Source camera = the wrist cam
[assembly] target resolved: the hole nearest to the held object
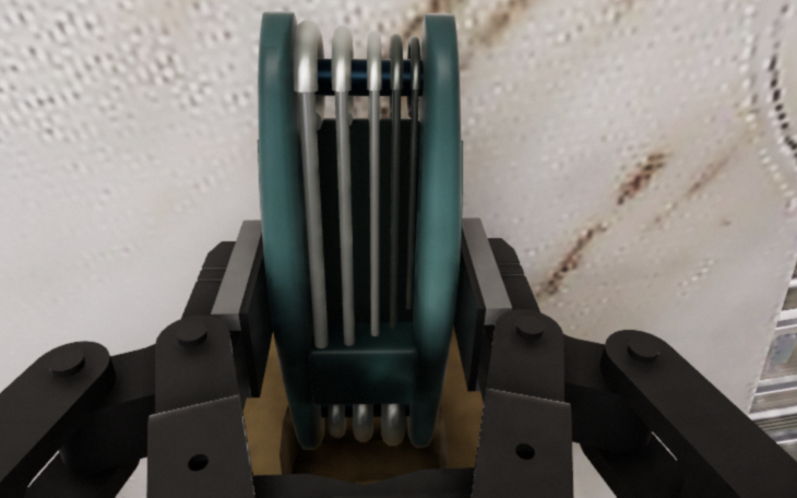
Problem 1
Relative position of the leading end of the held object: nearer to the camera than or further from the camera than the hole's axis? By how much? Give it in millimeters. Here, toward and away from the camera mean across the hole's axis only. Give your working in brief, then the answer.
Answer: Leading end at (366, 432), hole at (363, 432)
Gap along the axis ≈ 0.5 mm
Pushed straight in, it lands at (366, 433)
Its miss has a component of 1.1 px nearer to the camera
Scale that way ≈ 3.05 px/mm
Offset = 1.1 / 3.05 = 0.4 mm
Final answer: Nearer, 0.4 mm
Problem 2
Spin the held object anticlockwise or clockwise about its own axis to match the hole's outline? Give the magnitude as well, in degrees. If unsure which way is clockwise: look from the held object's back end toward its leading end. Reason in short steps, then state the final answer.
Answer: Across its leading end, its midline runs from (303, 433) to (427, 431)
Matched to the hole, that would run from (303, 435) to (427, 429)
So it's rolled about 2° clockwise
Final answer: Anticlockwise, 2°
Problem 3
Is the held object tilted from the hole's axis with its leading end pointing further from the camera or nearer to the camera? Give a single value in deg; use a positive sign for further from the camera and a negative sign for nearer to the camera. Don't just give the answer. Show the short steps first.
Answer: Leading end at (366, 432)
50 mm back along its center line: (364, 287)
If it were straight, that would be at (360, 296)
The difference has a component of 9.1 px further from the camera
At about 2.84 px/mm, that's 9.1 / 2.84 = 3.2 mm
Its back end leans asin(3.2 / 50) = 4° that way, so its leading end points nearer to the camera
Final answer: -4
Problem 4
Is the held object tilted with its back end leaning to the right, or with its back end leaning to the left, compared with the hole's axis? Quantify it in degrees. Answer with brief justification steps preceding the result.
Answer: Leading end at (366, 432)
50 mm back along its center line: (364, 287)
If it were straight, that would be at (360, 296)
The difference has a component of 4.7 px to the right
At about 4.34 px/mm, that's 4.7 / 4.34 = 1.1 mm
Its back end leans asin(1.1 / 50) = 1° that way, so its leading end points to the left
Final answer: Right, 1°
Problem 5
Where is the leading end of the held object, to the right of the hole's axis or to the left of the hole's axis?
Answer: Right
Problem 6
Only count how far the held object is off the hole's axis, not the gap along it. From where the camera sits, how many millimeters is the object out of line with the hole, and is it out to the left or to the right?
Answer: 0.6 mm, to the right
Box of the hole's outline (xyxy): [276, 386, 452, 487]
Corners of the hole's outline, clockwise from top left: (285, 395), (438, 386), (452, 475), (276, 487)
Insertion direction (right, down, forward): [-0.01, 0.82, 0.58]
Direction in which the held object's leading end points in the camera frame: [-0.02, 0.85, 0.52]
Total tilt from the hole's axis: 4°
